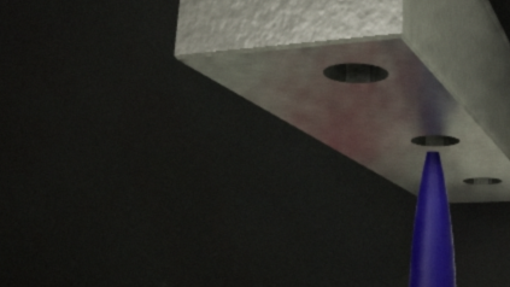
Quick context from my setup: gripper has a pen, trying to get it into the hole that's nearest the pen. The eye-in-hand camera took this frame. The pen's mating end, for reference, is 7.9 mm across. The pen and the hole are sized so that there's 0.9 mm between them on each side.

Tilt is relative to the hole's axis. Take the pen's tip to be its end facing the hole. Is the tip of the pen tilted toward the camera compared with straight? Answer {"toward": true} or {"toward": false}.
{"toward": true}
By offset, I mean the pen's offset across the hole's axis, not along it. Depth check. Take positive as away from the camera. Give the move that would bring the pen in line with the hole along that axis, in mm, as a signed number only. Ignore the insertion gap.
-4
